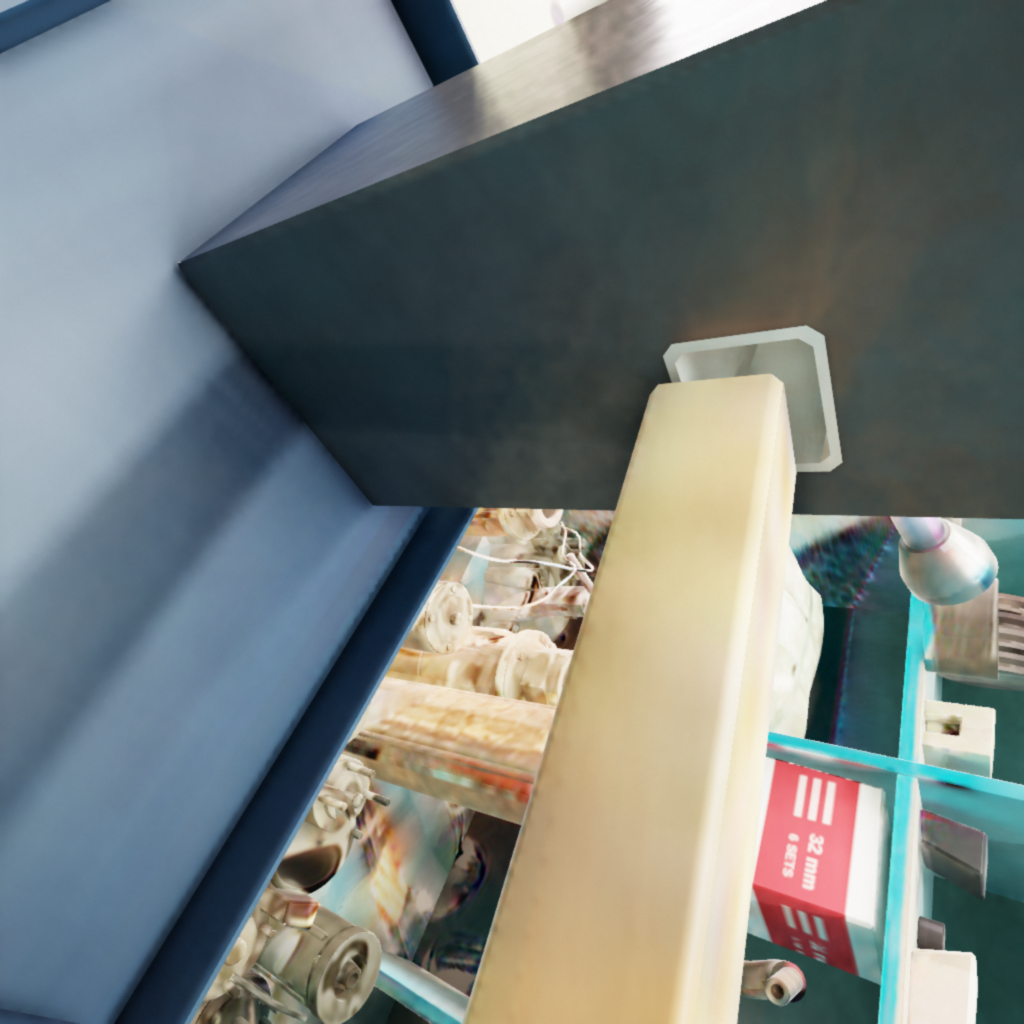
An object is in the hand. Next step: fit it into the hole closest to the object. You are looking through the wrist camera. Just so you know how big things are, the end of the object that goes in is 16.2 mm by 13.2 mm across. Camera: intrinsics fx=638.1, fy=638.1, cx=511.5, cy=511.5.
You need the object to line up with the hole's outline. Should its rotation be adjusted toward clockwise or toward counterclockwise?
It should be adjusted toward counterclockwise.

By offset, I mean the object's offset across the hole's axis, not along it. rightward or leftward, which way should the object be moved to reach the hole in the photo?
rightward

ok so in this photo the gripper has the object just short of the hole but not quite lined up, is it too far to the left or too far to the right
too far to the left

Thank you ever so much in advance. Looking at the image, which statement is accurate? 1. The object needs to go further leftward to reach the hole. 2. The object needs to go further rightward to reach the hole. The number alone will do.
2

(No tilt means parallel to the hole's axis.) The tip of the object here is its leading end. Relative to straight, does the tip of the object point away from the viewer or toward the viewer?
toward

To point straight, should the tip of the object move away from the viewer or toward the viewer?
away

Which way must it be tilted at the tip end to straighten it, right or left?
right

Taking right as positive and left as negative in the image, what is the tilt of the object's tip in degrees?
-5°
